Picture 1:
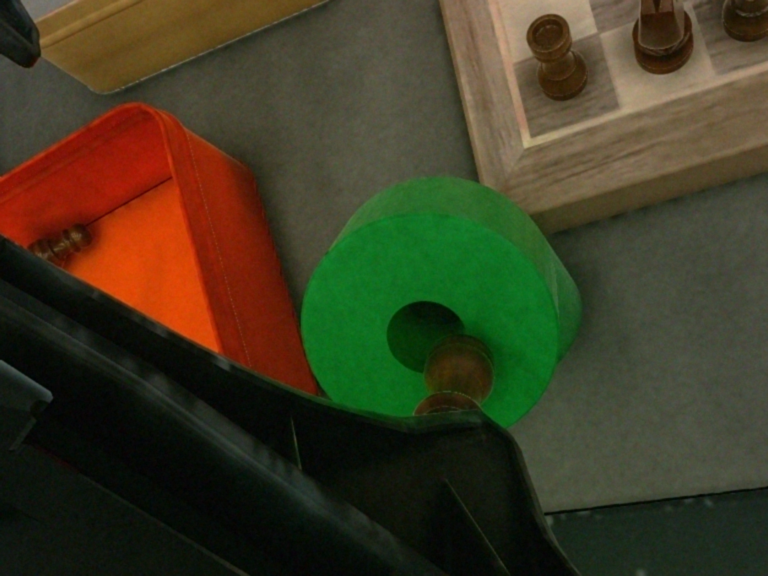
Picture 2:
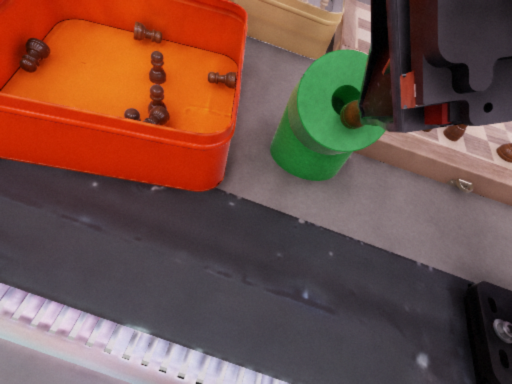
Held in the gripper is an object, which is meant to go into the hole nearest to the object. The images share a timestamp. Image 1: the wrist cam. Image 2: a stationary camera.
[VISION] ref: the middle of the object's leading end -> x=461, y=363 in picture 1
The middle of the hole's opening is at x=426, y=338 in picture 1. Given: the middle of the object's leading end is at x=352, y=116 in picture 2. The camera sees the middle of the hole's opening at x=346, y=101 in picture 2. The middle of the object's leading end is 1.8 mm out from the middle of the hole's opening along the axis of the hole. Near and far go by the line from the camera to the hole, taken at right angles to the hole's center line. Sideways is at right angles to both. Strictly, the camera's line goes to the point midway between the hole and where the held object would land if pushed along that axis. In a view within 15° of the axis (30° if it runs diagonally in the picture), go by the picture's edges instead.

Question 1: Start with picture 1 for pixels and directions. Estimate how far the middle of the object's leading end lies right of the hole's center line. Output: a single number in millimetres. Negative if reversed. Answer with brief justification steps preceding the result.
Leading end at x=461, y=363, hole at x=426, y=338
Gap along the axis ≈ 1.8 mm
Pushed straight in, it lands at x=461, y=360
Its miss has a component of 39.0 px right
Scale that way ≈ 3.79 px/mm
Offset = 39.0 / 3.79 = 10.3 mm
=> 10.3

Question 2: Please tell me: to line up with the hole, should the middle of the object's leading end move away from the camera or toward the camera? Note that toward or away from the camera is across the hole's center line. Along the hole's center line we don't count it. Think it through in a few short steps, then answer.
Picture 1: leading end at x=461, y=363, hole at x=426, y=338
Picture 2: leading end at x=352, y=116, hole at x=346, y=101
Let g be the gap along the axis, d the offset away from picture 1's camera, and s the offset to the right in picture 1
s ≈ 10.3 mm
In picture 1 it looks 4.0 mm out along the axis: 0.46 g + 0.88 d - 0.05 s = 4.0
In picture 2 it looks -1.6 mm out along the axis: 0.4 g - 0.9 d + 0.14 s = -1.6
Solving: g = 1.8 mm, d = 4.2 mm
=> toward

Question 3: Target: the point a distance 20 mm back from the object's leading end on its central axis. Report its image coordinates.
x=453, y=403

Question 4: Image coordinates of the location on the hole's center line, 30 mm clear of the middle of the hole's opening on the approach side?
x=410, y=396

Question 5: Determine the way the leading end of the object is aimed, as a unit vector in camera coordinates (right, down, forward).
[0.18, -0.39, 0.90]

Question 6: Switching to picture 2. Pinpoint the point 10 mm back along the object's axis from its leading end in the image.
x=358, y=113

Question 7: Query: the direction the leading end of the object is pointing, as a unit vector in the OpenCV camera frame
[-0.07, -0.06, 1.00]

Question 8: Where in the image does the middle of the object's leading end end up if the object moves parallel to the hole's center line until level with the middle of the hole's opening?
x=351, y=116

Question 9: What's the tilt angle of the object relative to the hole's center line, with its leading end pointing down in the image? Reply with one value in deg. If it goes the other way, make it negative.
0

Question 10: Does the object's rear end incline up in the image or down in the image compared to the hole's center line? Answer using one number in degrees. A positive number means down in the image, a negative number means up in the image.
0

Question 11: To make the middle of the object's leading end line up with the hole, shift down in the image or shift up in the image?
up

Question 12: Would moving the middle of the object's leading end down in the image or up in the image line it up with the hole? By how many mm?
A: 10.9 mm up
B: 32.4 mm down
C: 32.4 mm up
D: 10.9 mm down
A
